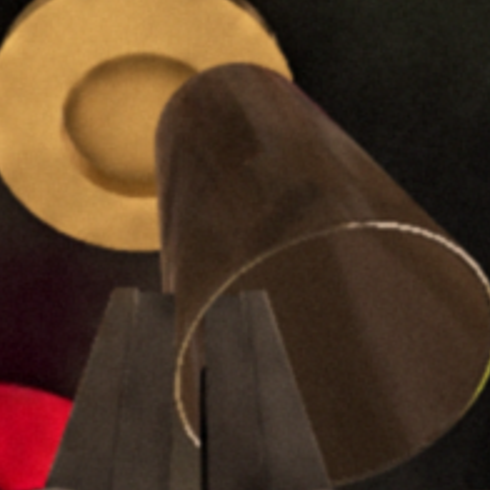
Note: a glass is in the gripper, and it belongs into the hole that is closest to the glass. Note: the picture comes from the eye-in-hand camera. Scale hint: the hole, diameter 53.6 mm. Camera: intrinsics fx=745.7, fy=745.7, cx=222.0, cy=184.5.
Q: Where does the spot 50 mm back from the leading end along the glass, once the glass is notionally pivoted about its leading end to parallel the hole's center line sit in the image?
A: (253, 231)
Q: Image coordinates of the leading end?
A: (233, 137)
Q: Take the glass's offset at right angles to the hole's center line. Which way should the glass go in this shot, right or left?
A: It should go left.
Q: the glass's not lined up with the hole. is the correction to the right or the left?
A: to the left
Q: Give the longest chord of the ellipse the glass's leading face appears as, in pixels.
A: 157 px
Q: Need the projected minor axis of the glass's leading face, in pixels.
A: 141 px
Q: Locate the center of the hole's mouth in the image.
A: (144, 130)
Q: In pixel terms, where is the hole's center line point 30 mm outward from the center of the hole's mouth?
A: (144, 181)
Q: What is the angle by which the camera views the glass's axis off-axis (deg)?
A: 25.8°
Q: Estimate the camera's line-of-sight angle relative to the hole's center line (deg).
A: 29.4°
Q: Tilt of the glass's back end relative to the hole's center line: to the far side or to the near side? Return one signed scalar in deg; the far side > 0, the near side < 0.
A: -6.0
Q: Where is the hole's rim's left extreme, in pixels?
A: (60, 139)
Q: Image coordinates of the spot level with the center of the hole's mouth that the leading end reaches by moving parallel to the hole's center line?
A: (232, 129)
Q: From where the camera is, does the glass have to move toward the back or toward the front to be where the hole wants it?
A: front
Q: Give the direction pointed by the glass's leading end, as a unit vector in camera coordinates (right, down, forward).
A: [-0.17, -0.45, 0.88]
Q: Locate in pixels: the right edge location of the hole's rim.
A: (226, 120)
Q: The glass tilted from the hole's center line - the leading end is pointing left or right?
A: left
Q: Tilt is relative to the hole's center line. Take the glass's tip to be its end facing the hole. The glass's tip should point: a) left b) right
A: b
